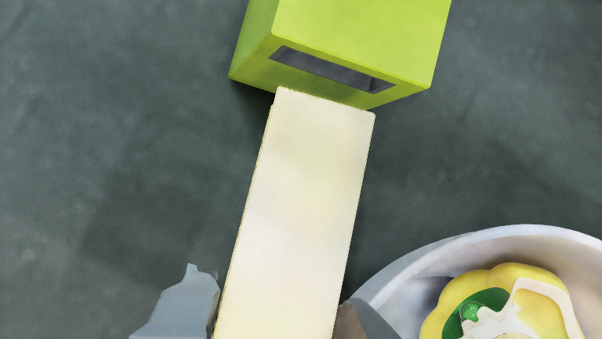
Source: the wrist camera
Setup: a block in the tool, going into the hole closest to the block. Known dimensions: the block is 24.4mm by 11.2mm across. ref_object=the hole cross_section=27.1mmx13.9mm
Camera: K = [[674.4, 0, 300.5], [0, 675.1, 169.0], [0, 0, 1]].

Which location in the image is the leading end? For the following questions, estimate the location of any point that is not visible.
(322, 108)

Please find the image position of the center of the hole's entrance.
(331, 71)

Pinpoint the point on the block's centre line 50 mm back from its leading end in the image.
(276, 309)

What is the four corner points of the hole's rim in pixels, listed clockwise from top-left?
(274, 59), (288, 48), (390, 83), (369, 92)

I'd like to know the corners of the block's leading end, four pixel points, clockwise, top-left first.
(278, 85), (376, 113), (363, 130), (271, 104)

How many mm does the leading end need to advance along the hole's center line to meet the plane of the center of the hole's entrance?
10.6 mm

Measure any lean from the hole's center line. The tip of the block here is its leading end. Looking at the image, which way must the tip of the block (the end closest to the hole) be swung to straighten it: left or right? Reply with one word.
right

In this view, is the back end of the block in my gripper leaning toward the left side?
No

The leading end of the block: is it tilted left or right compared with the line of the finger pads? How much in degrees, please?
right, 1 deg

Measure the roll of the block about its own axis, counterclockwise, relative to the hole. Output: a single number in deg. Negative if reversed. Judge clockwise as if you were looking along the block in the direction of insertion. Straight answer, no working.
+9

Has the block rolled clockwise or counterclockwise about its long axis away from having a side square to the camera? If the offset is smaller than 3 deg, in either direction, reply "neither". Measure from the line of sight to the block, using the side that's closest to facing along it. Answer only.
clockwise

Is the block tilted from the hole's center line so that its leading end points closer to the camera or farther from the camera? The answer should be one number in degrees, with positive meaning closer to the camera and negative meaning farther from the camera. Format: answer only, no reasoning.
-13

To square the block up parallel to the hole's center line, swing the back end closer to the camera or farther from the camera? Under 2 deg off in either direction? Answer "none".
farther

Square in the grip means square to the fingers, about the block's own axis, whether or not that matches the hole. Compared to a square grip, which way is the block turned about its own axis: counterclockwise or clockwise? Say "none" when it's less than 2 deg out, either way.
counterclockwise

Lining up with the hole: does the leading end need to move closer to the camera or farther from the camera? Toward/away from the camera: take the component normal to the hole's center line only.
farther

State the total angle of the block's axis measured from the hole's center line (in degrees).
14 deg
